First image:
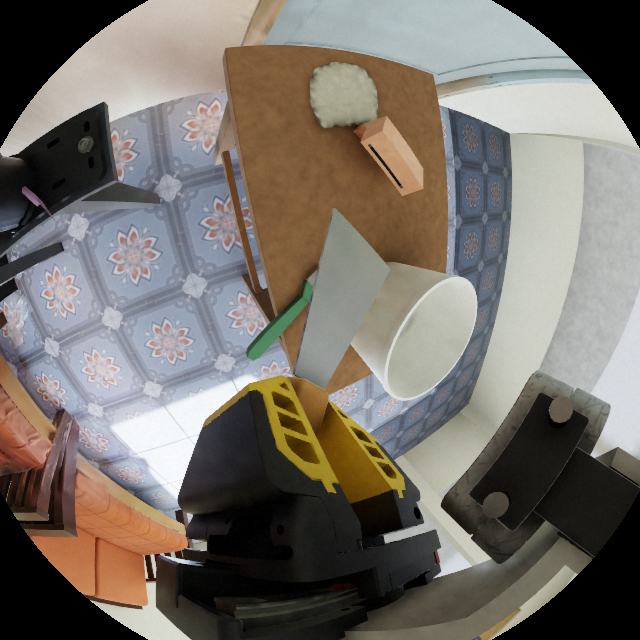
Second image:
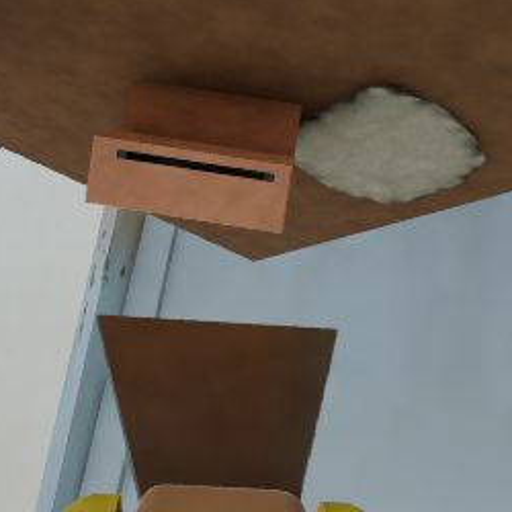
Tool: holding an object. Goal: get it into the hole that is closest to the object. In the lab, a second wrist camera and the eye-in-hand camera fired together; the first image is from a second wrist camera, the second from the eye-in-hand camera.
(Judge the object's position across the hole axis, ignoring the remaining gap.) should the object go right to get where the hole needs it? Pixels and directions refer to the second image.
no
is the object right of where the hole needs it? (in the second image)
yes
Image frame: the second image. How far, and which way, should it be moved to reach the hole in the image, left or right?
26.7 mm left
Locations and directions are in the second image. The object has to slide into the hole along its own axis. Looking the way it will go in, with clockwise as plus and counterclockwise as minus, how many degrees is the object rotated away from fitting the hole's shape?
-4°
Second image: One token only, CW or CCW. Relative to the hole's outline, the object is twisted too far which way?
CCW
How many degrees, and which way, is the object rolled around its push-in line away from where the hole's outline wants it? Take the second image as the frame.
4° counterclockwise.
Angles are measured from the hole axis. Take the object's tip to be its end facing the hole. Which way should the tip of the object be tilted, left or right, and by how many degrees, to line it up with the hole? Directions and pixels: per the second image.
Right, 6 degrees
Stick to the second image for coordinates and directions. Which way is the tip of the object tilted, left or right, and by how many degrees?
Left, 6 degrees
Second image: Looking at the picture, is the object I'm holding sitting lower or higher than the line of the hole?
lower
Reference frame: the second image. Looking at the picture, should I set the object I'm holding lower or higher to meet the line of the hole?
higher
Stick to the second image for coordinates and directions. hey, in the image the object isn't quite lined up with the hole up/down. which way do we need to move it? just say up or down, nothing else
up
